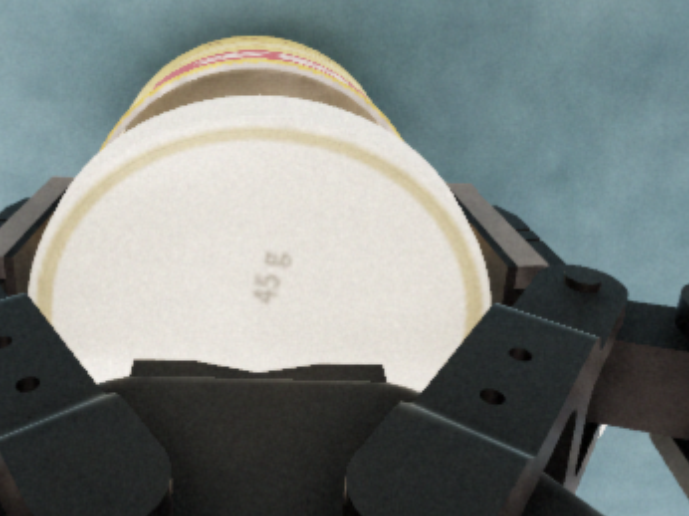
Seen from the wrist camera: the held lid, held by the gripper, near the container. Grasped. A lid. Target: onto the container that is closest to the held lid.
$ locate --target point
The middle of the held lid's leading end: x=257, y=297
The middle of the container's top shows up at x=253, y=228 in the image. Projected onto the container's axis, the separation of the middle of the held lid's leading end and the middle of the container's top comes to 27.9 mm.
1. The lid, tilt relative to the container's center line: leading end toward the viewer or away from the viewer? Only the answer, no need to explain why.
toward

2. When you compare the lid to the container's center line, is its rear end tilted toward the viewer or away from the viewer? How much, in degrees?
away, 7.2 degrees

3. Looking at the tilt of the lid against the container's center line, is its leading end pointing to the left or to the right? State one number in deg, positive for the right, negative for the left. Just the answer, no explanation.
+1.0
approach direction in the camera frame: [0.02, -0.29, 0.96]
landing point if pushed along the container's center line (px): x=255, y=232
